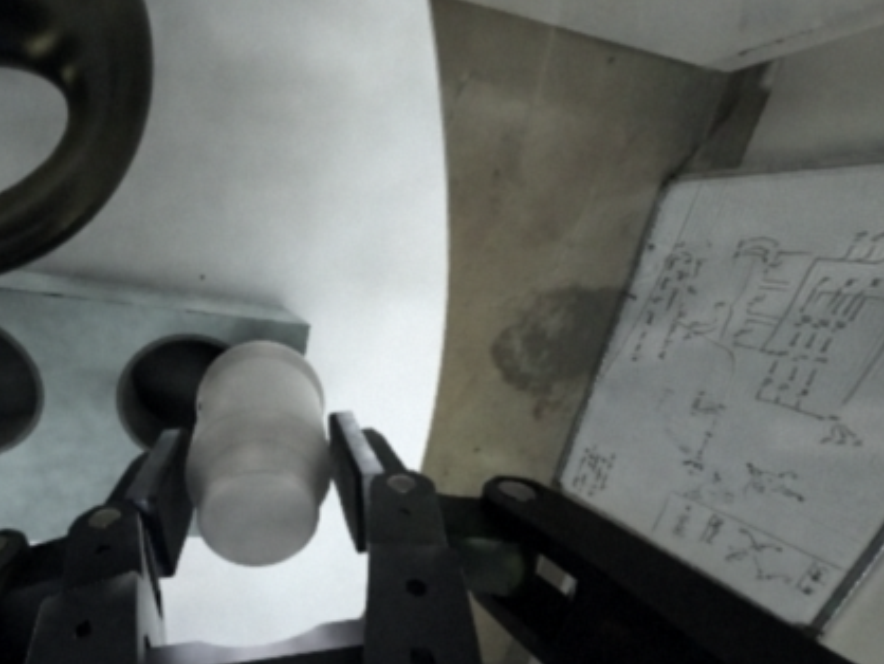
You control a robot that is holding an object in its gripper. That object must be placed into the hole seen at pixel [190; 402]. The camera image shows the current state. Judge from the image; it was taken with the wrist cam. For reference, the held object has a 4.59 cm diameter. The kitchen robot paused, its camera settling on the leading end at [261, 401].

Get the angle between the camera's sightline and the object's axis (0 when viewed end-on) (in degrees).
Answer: 21

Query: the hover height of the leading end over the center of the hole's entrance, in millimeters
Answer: 5

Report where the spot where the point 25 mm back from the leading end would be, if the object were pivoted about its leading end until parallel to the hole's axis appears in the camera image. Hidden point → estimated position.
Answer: [274, 429]

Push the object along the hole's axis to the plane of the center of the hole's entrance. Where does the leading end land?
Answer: [259, 396]

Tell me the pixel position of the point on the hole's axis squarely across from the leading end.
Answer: [190, 408]
